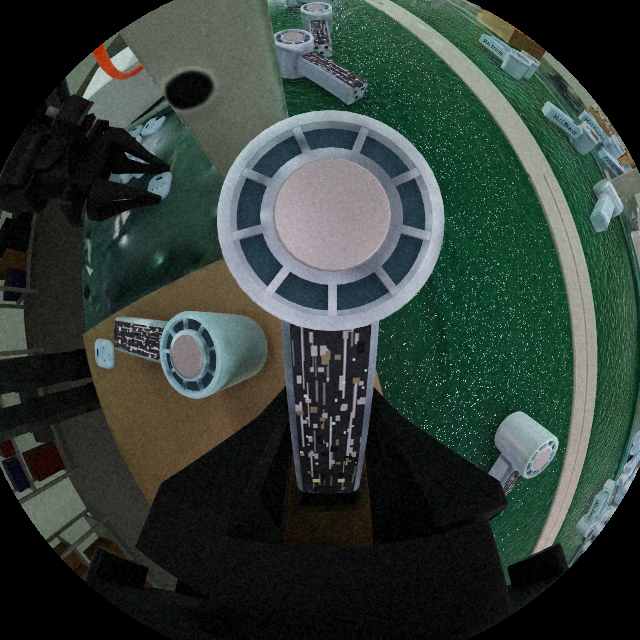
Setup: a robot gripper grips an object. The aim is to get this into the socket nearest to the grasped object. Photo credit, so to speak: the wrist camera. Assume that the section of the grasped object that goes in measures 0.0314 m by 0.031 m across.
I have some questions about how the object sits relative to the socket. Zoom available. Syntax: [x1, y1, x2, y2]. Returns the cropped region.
[200, 260, 540, 600]
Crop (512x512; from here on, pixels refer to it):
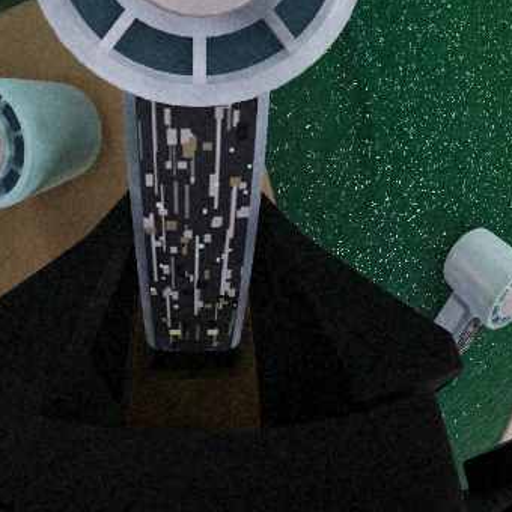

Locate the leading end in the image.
x=193, y=317

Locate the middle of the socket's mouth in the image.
x=193, y=332

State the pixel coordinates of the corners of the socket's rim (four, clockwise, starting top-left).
x=150, y=298, x=235, y=296, x=244, y=367, x=144, y=369

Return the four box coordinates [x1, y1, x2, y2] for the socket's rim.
[144, 296, 244, 369]

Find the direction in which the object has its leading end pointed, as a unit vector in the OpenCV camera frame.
[0.01, 0.96, 0.29]

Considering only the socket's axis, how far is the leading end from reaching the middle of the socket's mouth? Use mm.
10.7 mm

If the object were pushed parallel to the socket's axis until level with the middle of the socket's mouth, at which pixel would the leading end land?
x=193, y=332

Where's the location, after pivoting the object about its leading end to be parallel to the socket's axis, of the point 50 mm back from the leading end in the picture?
x=193, y=212

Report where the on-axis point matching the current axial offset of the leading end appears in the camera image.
x=193, y=316

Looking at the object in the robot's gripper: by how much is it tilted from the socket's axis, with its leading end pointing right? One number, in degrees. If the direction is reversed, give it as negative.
-1

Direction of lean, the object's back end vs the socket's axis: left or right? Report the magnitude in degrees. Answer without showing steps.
Right, 1°

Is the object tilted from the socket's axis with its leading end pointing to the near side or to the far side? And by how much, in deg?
Near side, 3°

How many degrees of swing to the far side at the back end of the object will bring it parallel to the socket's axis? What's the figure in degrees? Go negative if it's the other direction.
-3

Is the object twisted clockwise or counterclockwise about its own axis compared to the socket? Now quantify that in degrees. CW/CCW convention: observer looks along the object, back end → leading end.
Clockwise, 1°
